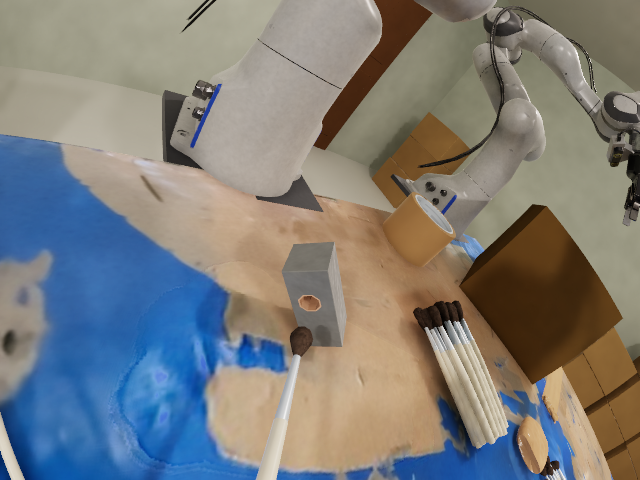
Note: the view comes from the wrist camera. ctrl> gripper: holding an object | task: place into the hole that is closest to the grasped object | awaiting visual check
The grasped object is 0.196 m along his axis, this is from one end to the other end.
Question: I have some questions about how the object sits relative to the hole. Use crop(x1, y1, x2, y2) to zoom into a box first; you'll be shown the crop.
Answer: crop(250, 250, 400, 400)
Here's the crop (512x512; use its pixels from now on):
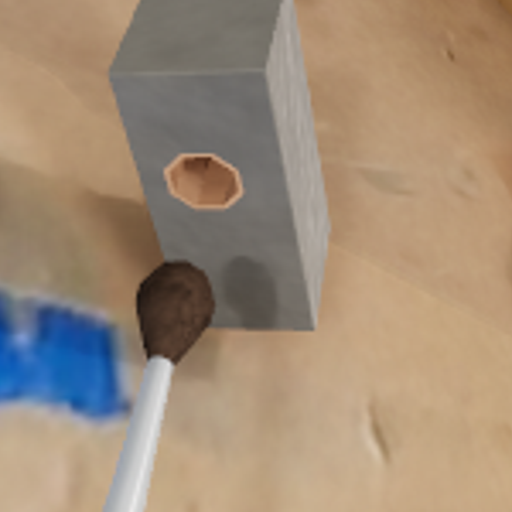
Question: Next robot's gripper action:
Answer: Tilt the object's tail end 5.1° farther from the camera, pivoting on its leading end. Move the object 0.8 mm left and 8.2 mm farther from the camera. Then guide it straight in.
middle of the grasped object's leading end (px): (182, 273)
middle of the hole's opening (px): (203, 182)
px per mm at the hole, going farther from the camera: 3.7
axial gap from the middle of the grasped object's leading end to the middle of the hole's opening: 29.9 mm
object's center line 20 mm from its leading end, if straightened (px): (155, 370)
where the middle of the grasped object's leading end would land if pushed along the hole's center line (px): (216, 153)
